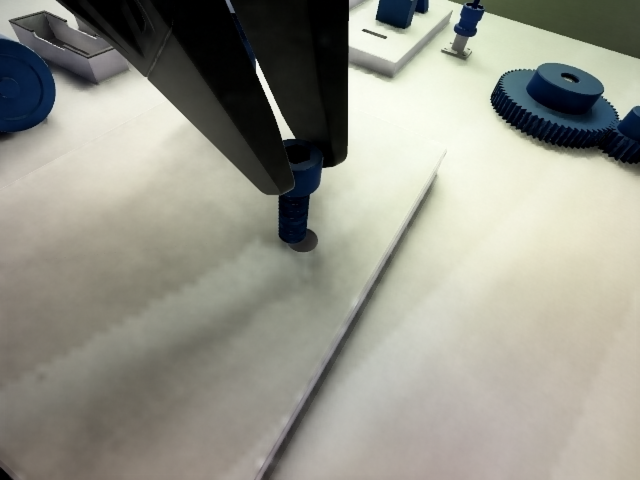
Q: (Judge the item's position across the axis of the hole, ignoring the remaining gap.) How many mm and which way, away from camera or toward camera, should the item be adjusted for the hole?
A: 1.6 mm toward the camera.
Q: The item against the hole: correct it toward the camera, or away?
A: toward the camera
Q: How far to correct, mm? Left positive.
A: -3.0 mm
